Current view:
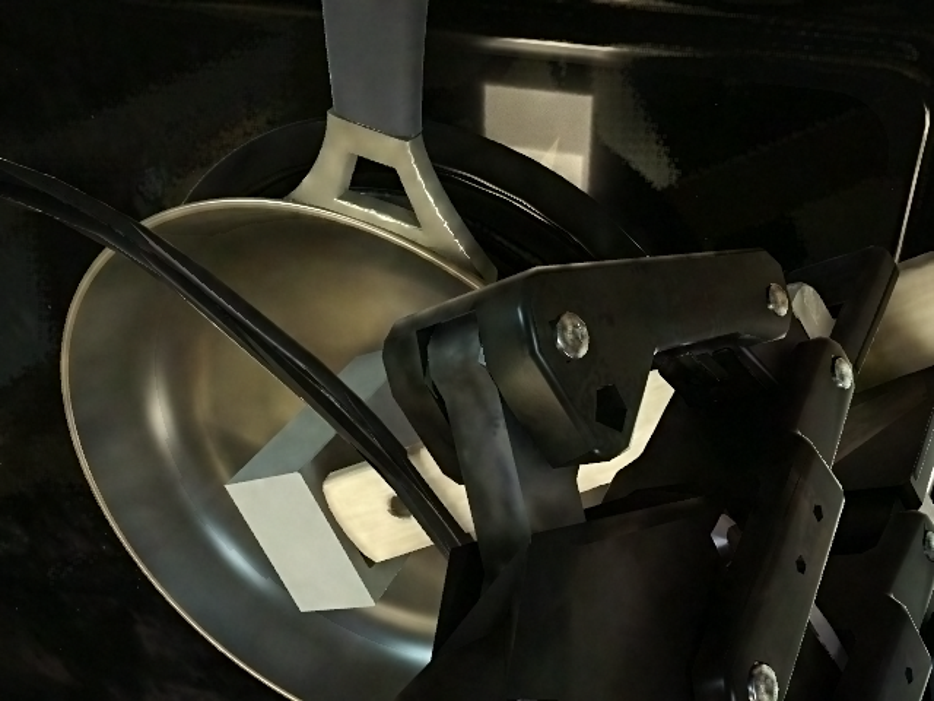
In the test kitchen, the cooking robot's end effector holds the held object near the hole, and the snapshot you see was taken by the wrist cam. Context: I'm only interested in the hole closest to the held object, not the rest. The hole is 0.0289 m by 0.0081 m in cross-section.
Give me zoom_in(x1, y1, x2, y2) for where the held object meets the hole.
zoom_in(220, 400, 440, 620)
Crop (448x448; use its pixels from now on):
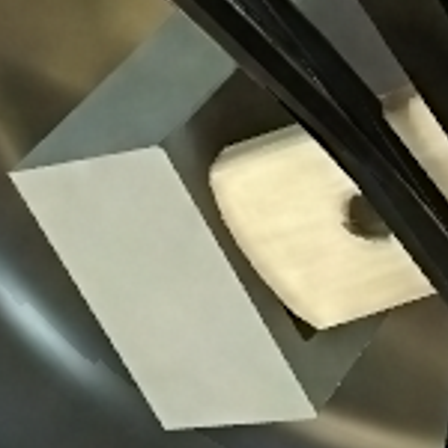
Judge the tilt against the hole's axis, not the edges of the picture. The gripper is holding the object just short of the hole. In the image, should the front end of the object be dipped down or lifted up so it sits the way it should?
up
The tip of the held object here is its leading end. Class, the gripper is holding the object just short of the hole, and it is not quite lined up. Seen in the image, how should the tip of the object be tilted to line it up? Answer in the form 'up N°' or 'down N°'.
up 9°
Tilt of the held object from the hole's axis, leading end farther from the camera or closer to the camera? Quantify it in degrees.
closer, 2°
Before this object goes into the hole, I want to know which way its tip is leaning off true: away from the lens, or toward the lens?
Toward the lens
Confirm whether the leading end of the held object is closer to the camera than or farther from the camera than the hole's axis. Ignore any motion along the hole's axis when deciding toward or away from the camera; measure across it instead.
closer
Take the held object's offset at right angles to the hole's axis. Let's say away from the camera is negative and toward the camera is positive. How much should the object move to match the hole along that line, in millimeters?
-4.6 mm
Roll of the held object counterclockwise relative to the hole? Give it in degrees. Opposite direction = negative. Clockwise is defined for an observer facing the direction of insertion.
-1
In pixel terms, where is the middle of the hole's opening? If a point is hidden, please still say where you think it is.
(271,241)
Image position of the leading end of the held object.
(252,245)
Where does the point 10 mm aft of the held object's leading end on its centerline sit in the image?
(310,225)
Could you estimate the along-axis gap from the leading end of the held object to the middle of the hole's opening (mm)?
0.6 mm
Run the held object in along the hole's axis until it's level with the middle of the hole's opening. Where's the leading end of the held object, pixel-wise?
(248,246)
